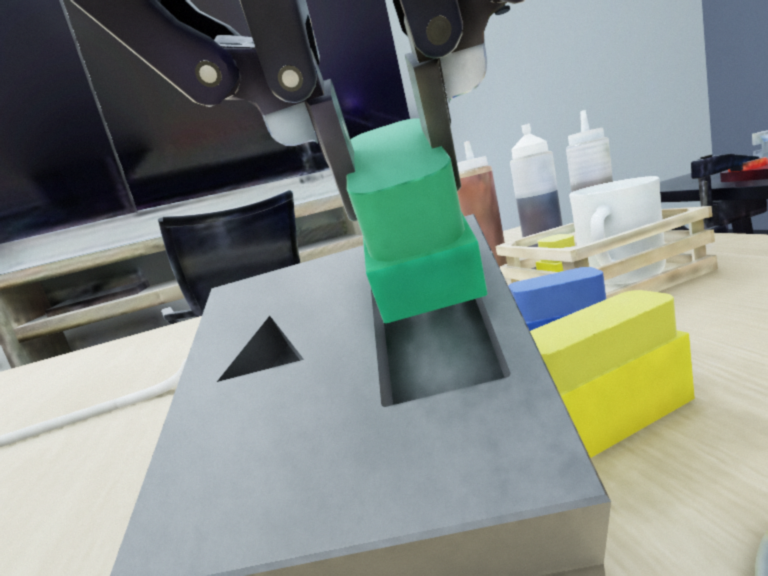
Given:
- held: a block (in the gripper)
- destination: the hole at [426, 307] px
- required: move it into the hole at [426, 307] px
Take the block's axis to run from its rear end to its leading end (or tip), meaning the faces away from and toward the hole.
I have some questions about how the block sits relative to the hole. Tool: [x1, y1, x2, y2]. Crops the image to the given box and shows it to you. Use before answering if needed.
[200, 60, 650, 510]
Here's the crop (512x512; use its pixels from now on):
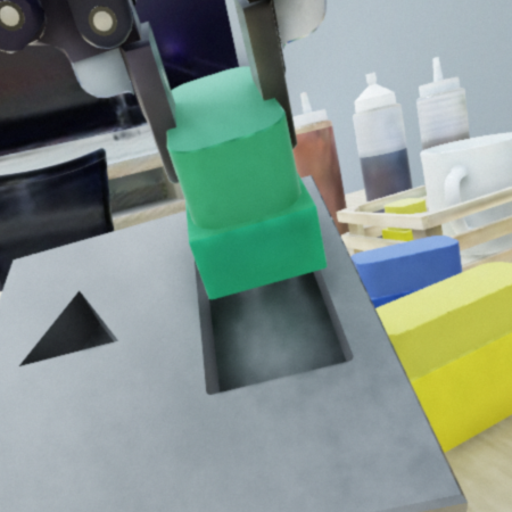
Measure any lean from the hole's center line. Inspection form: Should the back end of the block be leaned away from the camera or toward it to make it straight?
The back end should be leaned 5.9° toward the camera.
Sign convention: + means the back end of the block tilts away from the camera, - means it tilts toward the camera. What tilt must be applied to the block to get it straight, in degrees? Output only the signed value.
-5.9
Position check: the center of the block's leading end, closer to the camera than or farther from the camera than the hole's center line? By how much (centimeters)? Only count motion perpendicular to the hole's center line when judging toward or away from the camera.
2.0 cm farther
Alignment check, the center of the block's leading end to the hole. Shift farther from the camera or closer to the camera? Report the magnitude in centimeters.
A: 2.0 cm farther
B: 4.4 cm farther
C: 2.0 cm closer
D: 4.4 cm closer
C
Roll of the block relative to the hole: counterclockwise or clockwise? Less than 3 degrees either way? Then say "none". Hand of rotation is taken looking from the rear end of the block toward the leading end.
none
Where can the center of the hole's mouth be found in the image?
(257, 282)
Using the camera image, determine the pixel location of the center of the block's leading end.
(250, 224)
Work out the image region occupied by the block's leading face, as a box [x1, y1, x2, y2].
[195, 169, 328, 300]
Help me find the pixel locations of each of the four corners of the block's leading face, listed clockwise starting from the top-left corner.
(195, 194), (279, 169), (328, 267), (209, 300)
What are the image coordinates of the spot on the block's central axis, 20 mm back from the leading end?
(234, 165)
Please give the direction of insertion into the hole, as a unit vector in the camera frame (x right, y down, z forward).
[0.27, 0.73, 0.62]
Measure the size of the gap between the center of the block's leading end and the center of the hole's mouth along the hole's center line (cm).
0.6
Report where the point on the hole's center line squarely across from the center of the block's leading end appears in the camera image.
(253, 267)
